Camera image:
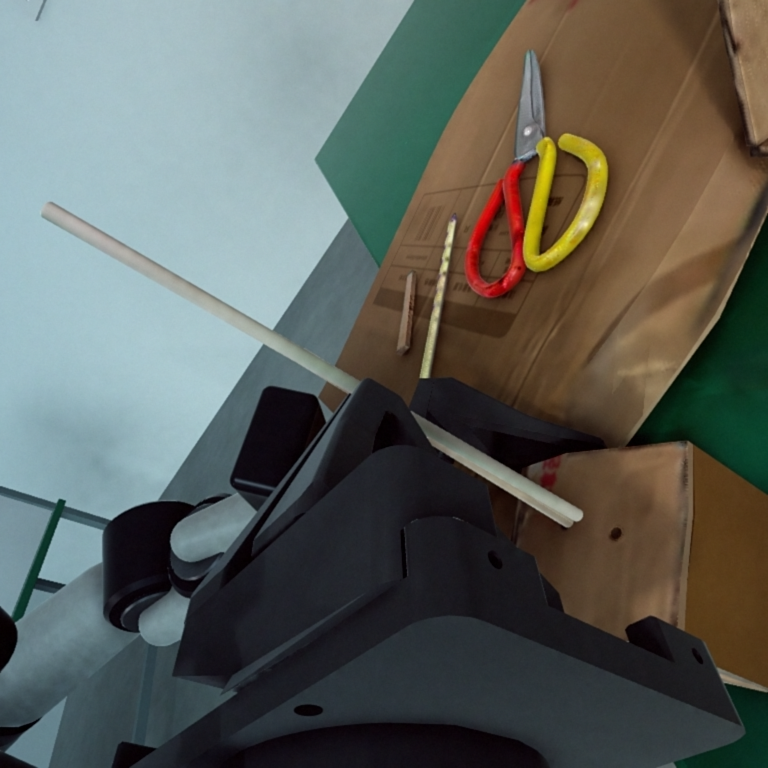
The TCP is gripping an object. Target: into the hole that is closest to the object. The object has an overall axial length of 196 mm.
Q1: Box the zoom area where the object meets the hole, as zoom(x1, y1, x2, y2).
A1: zoom(500, 460, 640, 600)
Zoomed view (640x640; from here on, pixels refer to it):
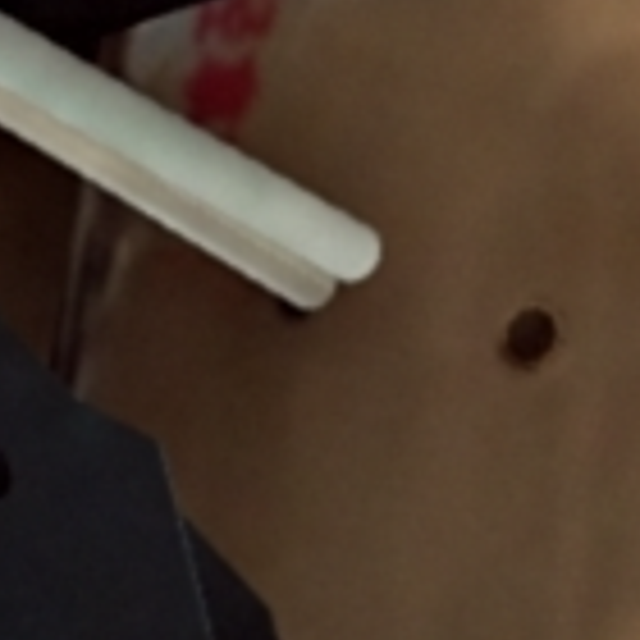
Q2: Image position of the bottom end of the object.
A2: (360, 256)
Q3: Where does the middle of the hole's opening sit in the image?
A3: (531, 334)
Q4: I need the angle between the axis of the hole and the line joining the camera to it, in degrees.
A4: 37
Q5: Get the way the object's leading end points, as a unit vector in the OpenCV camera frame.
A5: [0.78, 0.47, 0.41]
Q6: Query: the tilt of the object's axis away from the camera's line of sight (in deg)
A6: 43
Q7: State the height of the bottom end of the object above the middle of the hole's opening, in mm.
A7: 11.2
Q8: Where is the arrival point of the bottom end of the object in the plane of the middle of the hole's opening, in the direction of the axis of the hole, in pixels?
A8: (443, 298)
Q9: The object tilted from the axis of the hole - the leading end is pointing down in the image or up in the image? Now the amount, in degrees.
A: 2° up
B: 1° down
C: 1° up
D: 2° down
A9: D
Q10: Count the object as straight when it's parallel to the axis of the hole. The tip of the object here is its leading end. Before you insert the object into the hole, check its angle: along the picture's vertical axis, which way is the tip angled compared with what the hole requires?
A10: Down
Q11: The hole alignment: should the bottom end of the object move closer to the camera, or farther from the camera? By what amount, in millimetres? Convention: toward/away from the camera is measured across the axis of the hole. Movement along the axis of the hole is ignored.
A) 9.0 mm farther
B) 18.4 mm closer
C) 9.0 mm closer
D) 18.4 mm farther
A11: C
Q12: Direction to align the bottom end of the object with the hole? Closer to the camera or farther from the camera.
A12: Closer
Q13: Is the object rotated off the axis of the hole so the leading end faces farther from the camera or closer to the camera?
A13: Closer
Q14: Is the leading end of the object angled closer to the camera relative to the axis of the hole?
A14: Yes
